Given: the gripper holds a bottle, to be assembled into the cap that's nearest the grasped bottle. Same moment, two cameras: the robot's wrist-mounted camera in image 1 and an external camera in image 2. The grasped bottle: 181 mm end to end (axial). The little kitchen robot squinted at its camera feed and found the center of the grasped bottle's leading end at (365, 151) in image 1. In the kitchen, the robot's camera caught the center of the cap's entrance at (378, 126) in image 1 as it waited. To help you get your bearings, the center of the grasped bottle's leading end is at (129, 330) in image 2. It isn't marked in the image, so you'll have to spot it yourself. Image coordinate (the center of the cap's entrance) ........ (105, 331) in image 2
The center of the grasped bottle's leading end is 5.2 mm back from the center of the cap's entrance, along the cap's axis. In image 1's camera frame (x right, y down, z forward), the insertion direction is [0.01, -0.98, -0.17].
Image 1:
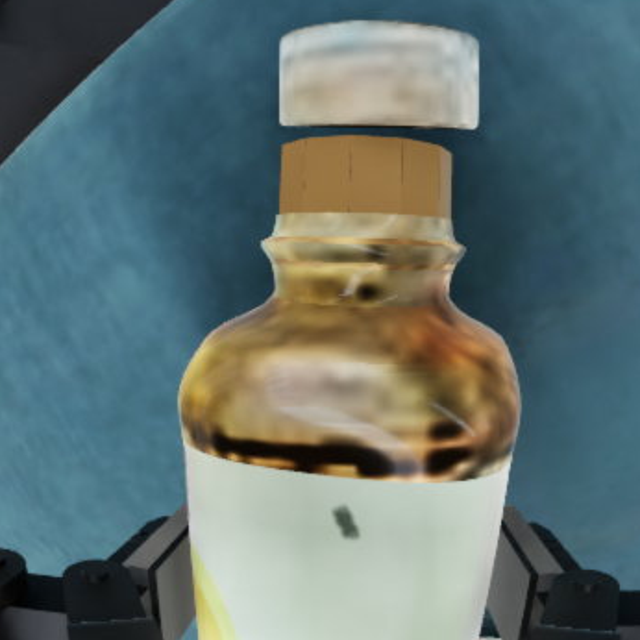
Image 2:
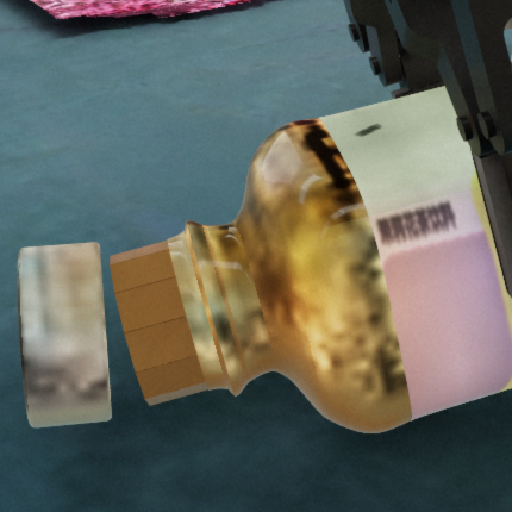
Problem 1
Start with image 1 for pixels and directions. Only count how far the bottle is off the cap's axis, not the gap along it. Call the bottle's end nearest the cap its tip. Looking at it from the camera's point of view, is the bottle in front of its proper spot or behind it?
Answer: front
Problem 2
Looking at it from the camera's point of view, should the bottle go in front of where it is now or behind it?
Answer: behind
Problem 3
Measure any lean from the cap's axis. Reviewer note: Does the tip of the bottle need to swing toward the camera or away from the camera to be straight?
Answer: The tip needs to swing 12° toward the camera.
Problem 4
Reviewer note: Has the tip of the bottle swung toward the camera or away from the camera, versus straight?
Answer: The tip has swung 12° away from the camera.
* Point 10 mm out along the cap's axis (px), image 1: (377, 175)
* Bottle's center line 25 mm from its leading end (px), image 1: (362, 274)
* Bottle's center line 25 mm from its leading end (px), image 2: (235, 300)
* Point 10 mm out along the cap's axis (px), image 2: (149, 327)
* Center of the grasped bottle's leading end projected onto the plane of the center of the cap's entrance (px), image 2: (106, 332)
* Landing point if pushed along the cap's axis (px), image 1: (366, 126)
